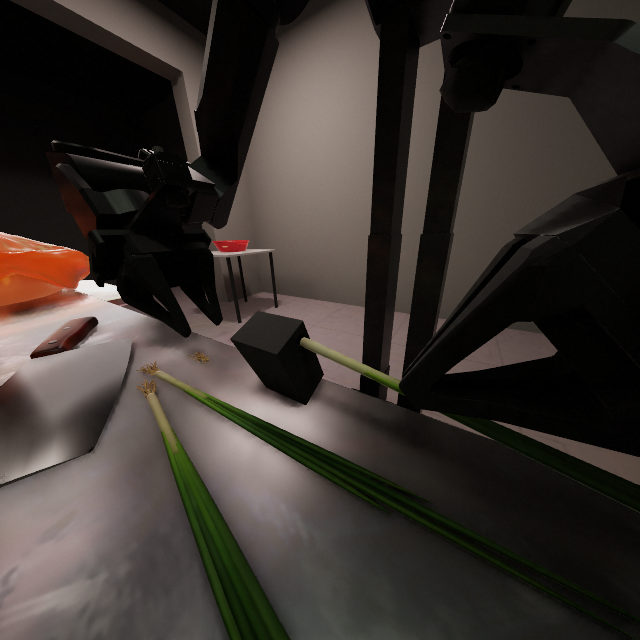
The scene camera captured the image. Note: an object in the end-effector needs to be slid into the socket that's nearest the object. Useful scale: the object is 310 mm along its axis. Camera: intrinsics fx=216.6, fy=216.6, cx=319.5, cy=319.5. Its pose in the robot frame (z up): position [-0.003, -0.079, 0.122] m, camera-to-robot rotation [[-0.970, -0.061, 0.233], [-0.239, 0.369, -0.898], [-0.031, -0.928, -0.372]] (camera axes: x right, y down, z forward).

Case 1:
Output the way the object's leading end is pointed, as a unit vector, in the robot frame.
[0.94, -0.30, 0.18]
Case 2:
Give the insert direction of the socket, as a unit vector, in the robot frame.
[0.95, -0.31, 0.00]
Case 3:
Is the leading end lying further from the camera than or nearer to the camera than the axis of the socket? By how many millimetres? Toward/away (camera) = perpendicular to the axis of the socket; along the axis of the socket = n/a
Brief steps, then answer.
Leading end at x=300, y=340, socket at x=300, y=340
Gap along the axis ≈ 0.2 mm
Pushed straight in, it lands at x=300, y=340
Its miss has a component of 0.0 px further from the camera
Scale that way ≈ 0.84 px/mm
Offset = 0.0 / 0.84 = 0.0 mm
Answer: 0.0 mm
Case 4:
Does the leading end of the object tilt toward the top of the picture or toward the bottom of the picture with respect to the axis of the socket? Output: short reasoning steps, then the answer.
Leading end at x=300, y=340
50 mm back along its center line: x=372, y=373
If it were straight, that would be at x=374, y=360
The difference has a component of 13.8 px toward the bottom of the picture
At about 1.82 px/mm, that's 13.8 / 1.82 = 7.6 mm
Its rear end leans asin(7.6 / 50) = 9° that way, so its leading end points toward the top of the picture
Answer: up
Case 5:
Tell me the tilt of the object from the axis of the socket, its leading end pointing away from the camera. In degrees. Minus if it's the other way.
-6
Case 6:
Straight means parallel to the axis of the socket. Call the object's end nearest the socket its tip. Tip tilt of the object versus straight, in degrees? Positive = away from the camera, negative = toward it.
-6°
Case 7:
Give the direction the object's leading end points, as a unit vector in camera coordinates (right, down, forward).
[-0.84, -0.34, 0.42]
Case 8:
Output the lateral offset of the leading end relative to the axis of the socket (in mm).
0.1
